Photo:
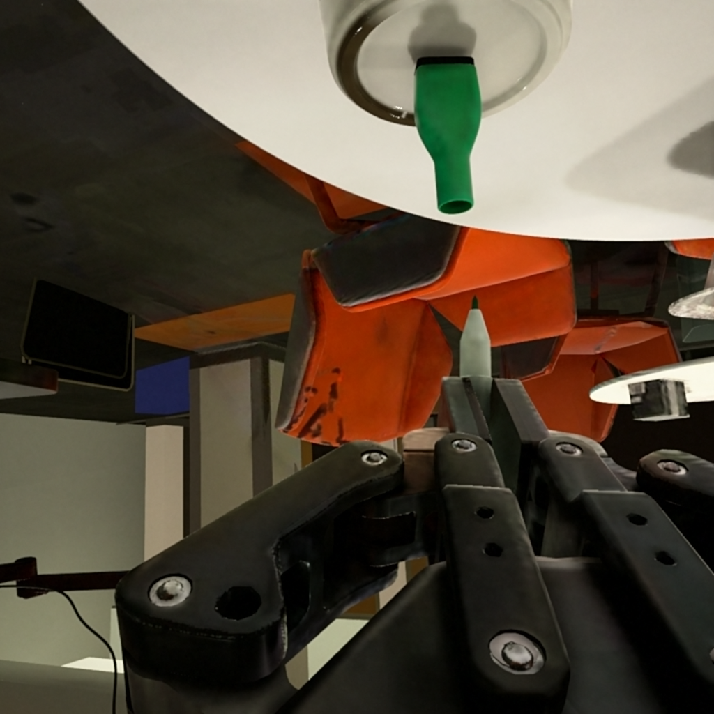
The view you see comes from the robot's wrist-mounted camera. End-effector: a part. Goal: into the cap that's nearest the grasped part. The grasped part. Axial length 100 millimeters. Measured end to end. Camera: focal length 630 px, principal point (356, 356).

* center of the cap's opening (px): (455, 207)
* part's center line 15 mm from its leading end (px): (475, 344)
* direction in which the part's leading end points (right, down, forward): [0.03, -0.98, 0.21]
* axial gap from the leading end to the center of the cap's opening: 27 mm
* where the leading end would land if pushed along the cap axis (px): (467, 206)
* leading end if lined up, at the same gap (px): (463, 294)

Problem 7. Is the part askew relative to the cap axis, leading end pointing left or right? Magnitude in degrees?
4° right

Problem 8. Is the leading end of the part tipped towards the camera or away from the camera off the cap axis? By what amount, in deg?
1° away

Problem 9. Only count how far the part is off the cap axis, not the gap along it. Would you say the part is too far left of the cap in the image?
No
